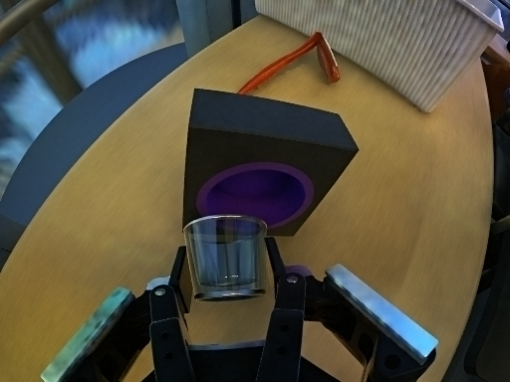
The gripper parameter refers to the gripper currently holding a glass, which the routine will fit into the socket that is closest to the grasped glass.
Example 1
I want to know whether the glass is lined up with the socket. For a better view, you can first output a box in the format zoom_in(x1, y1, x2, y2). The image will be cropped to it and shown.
zoom_in(130, 90, 360, 320)
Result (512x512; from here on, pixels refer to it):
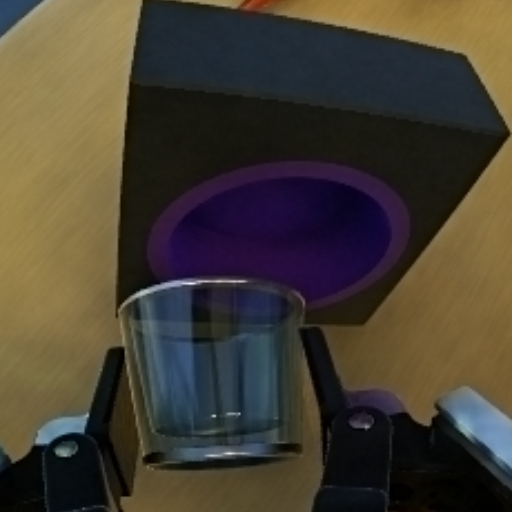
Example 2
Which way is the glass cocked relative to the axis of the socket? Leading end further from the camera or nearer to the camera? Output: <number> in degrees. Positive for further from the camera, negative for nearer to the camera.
-8.4
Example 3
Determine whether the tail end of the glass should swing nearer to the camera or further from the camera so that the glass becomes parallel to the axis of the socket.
Nearer
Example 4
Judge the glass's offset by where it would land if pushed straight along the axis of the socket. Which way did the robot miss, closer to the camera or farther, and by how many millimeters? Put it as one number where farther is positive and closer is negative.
+18 mm
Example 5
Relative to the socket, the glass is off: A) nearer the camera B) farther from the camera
B
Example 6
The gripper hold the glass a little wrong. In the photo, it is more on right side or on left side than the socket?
Left side
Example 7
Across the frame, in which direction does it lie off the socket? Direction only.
left
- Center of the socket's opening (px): x=280, y=253
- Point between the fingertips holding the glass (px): x=219, y=360
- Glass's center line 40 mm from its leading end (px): x=223, y=463
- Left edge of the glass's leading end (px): x=121, y=319
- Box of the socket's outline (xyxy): [166, 177, 390, 308]
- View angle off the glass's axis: 69.9°
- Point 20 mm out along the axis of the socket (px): x=291, y=326
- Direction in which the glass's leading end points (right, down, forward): [-0.11, -0.87, 0.48]
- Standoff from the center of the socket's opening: 5 mm
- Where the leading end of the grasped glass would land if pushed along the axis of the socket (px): x=210, y=296
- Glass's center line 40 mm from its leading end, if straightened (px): x=221, y=459
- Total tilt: 8.4°
